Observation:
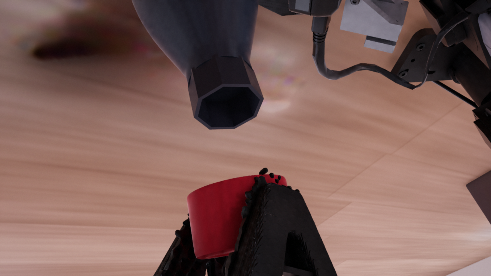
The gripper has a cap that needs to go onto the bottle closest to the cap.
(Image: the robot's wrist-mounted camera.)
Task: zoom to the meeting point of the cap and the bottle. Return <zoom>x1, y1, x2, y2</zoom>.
<zoom>90, 36, 330, 276</zoom>
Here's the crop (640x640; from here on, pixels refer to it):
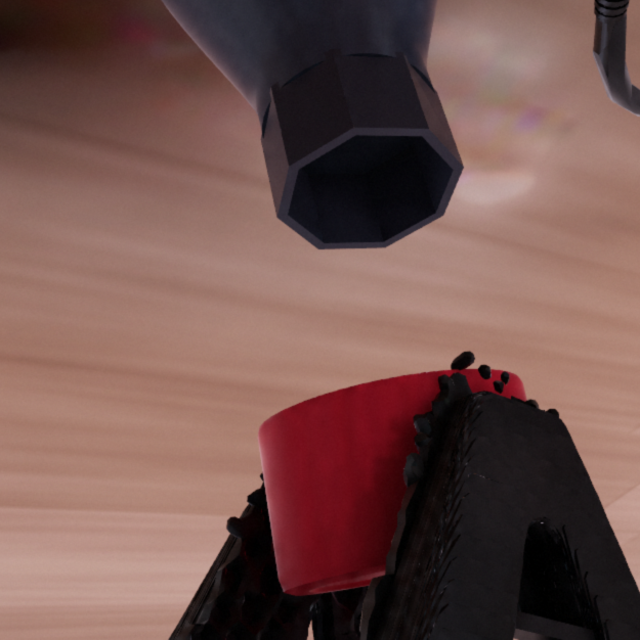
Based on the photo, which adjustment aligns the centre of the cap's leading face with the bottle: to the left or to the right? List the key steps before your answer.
Leading end at [390, 407], bottle at [370, 192]
Gap along the axis ≈ 33.1 mm
Pushed straight on, it lands at [338, 200]
Its miss has a component of 33.4 px to the left
Scale that way ≈ 7.24 px/mm
Offset = 33.4 / 7.24 = 4.6 mm
Answer: Right
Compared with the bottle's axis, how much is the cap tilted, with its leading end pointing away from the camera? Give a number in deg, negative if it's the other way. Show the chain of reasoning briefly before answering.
If it were straight, the cap would be seen about 62° from end-on
It's seen about 78° from end-on
Its tail end leans 78 - 62 = 16° further from the camera, so its leading end points nearer to the camera
Answer: -16
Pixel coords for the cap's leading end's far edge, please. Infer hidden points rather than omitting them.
[401, 429]
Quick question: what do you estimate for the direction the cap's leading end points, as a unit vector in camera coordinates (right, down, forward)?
[-0.19, -0.93, 0.32]
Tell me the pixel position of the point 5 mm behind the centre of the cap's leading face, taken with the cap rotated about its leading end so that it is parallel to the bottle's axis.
[400, 444]
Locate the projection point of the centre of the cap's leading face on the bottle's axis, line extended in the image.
[428, 397]
